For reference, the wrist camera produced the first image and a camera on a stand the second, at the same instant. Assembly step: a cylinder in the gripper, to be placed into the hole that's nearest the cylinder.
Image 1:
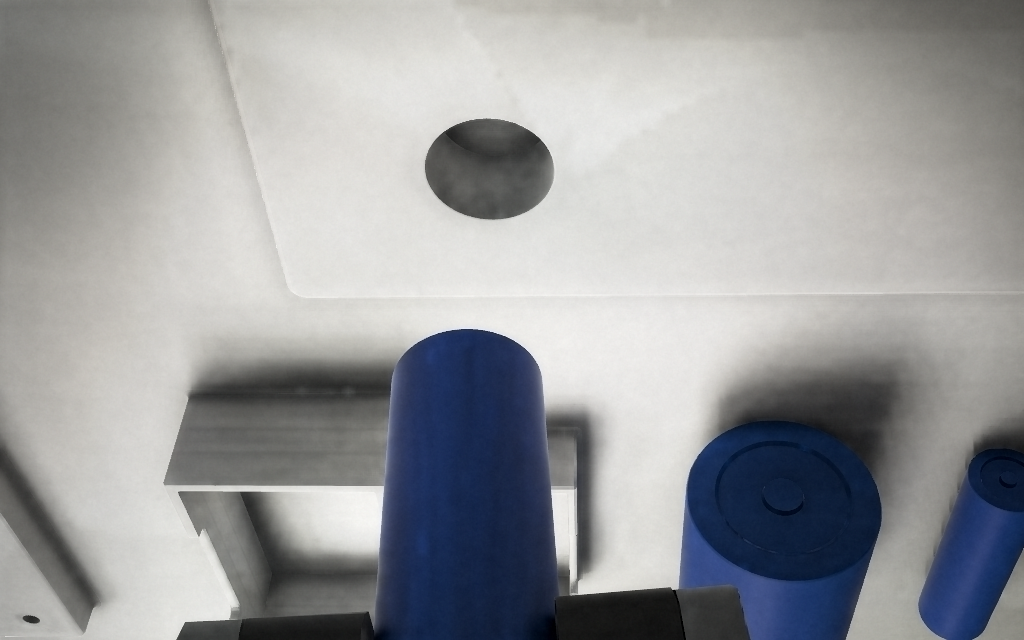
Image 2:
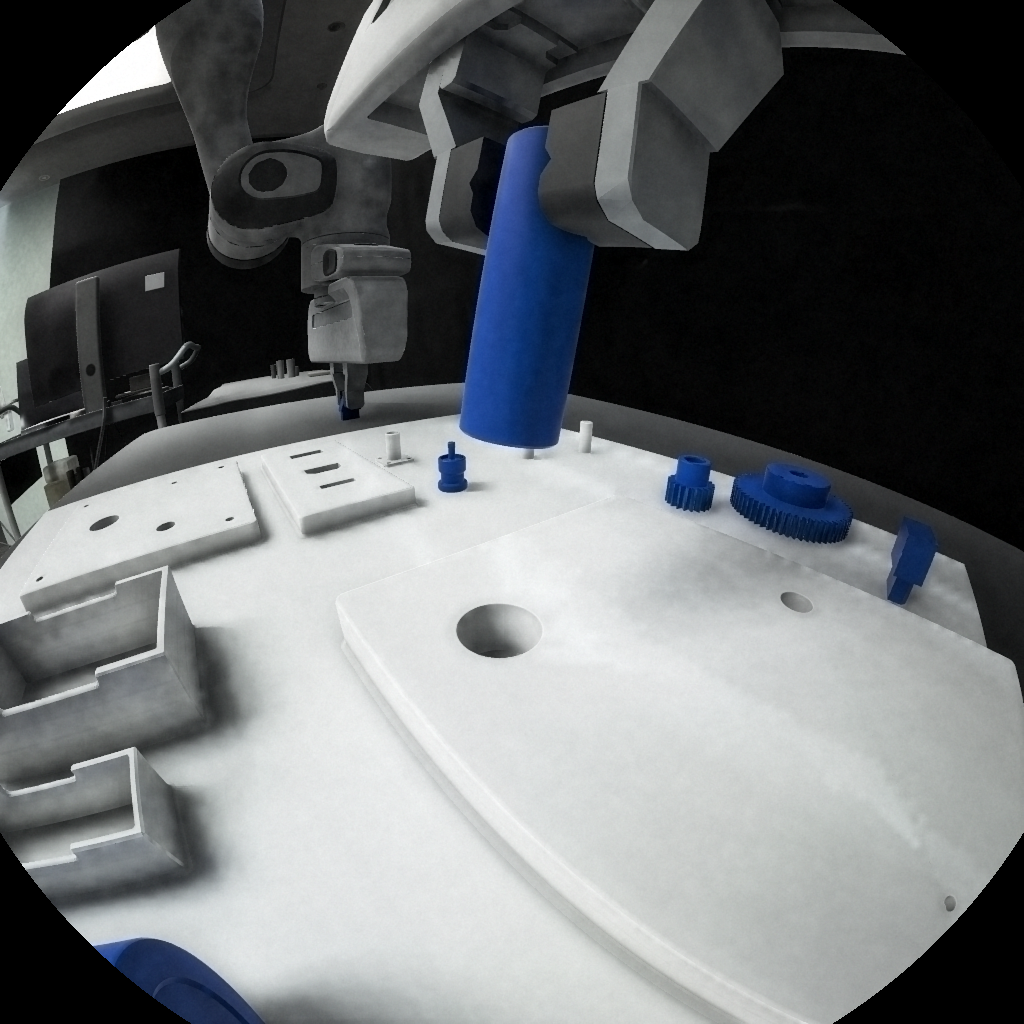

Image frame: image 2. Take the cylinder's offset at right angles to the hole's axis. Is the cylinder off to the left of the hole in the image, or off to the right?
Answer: It's off to the right.
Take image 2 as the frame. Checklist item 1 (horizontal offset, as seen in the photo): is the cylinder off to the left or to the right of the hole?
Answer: Right
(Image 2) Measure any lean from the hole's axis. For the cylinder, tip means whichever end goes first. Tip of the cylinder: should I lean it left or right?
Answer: Right.
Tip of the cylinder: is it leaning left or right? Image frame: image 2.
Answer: Left.
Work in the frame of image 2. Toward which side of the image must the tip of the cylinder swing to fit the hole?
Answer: Right
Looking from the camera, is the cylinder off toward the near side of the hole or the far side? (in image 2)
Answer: Far side
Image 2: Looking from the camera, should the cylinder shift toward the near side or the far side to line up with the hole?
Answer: Near side
